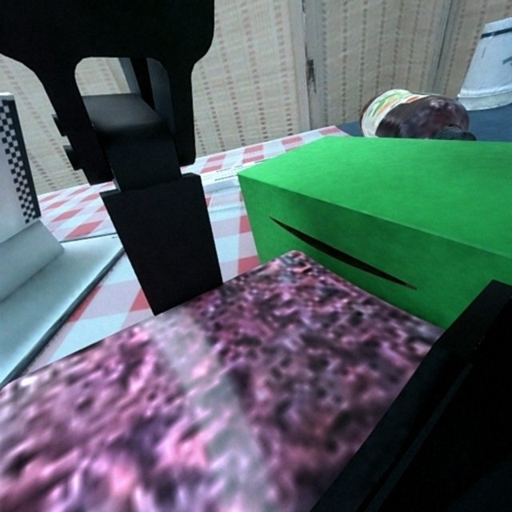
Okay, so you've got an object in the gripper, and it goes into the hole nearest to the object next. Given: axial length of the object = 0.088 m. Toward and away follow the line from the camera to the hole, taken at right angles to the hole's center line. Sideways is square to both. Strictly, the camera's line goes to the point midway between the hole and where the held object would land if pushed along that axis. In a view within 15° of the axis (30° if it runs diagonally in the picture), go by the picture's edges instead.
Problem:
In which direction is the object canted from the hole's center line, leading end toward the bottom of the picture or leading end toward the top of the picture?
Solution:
Down
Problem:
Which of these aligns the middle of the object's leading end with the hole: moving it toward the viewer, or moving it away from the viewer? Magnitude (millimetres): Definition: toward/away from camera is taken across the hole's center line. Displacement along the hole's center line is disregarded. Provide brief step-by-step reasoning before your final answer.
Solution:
Leading end at (362, 286), hole at (322, 247)
Gap along the axis ≈ 2.6 mm
Pushed straight in, it lands at (367, 282)
Its miss has a component of 13.9 px toward the viewer
Scale that way ≈ 1.86 px/mm
Offset = 13.9 / 1.86 = 7.5 mm
Answer: 7.5 mm away
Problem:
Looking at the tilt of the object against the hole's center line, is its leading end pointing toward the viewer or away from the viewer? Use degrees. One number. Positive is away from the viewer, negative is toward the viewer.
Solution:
8
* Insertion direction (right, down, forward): [0.82, -0.47, 0.34]
